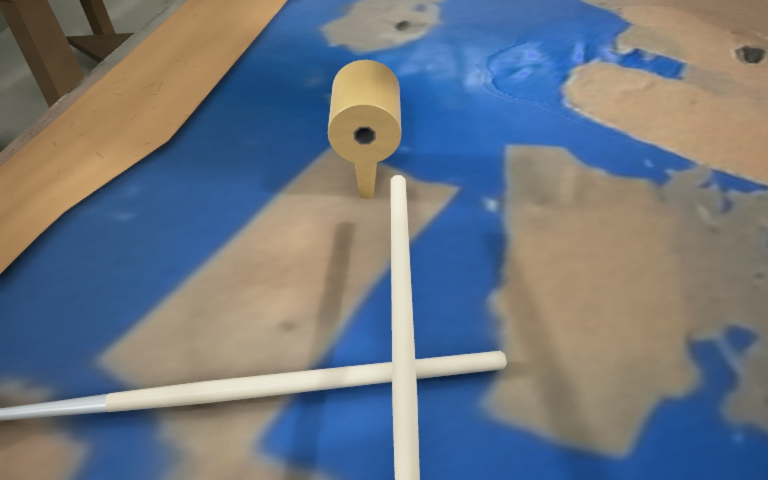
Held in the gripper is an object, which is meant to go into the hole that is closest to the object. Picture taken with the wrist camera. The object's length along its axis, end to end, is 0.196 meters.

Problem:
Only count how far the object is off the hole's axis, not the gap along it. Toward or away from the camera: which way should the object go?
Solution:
Toward the camera

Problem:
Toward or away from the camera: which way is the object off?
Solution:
Away from the camera

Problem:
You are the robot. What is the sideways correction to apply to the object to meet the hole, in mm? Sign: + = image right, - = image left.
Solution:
-14.1 mm

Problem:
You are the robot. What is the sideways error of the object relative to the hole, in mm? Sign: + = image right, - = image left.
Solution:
+14.1 mm

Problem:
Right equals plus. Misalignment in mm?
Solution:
14.1 mm

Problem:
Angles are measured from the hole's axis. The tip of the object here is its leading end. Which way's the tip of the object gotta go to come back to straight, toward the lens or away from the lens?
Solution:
Toward

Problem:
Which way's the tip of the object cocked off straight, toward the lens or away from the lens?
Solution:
Away

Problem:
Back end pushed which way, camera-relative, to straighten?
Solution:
Away from the camera.
